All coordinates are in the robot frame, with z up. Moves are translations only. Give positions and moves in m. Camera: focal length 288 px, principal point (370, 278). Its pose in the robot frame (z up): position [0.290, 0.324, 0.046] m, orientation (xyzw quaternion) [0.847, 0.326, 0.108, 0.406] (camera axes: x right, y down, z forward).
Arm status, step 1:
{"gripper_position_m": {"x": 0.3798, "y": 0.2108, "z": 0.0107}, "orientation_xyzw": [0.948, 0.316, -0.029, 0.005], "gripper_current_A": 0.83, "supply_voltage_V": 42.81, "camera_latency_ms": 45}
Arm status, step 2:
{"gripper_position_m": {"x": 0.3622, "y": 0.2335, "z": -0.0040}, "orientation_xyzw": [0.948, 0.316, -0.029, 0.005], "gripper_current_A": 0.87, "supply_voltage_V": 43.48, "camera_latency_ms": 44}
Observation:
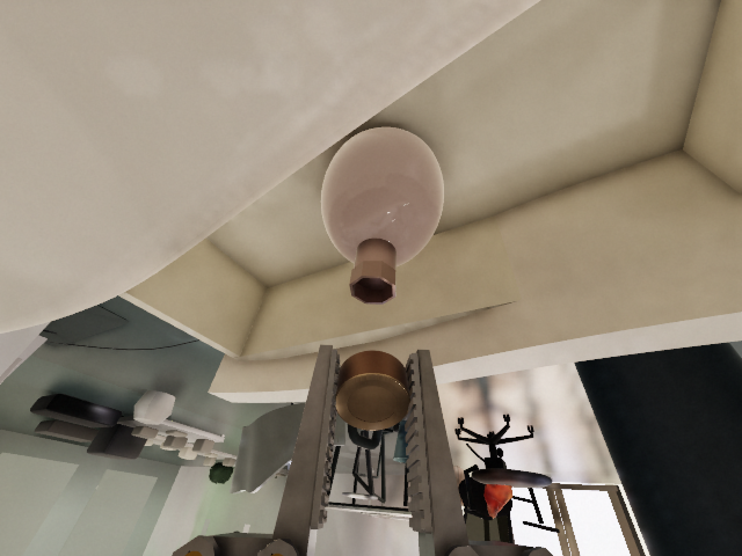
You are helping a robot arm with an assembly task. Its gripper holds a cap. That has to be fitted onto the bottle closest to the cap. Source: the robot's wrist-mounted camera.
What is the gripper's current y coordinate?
0.2335

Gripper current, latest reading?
0.87 A

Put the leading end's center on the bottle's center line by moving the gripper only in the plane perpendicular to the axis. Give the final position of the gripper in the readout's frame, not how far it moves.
{"x": 0.3543, "y": 0.2381, "z": -0.0040}
